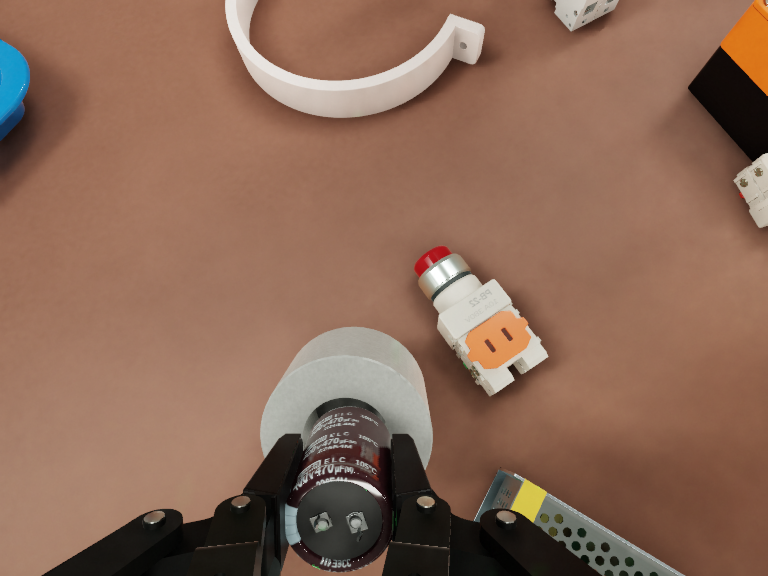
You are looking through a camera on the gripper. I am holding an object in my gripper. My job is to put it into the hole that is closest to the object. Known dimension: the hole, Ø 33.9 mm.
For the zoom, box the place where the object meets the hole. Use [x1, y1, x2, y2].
[200, 296, 480, 576]
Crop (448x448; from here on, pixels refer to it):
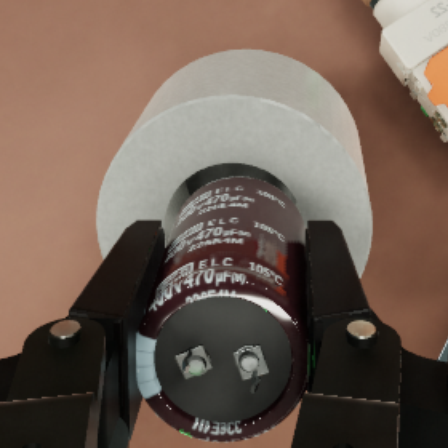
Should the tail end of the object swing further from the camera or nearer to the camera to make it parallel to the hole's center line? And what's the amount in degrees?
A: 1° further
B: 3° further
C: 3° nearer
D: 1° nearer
B
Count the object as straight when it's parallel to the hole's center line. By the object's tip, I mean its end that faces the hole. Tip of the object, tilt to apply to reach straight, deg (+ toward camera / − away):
3°
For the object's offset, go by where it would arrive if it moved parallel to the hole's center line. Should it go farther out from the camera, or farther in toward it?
Farther out from the camera, 0.7 mm.
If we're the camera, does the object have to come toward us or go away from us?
away from us
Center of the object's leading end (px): (239, 239)
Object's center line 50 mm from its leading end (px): (220, 376)
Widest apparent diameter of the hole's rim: 139 px
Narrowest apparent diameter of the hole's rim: 128 px
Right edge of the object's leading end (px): (305, 250)
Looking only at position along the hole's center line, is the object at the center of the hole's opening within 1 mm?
No
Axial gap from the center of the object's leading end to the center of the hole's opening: 5.6 mm
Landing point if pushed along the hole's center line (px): (241, 227)
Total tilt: 3°
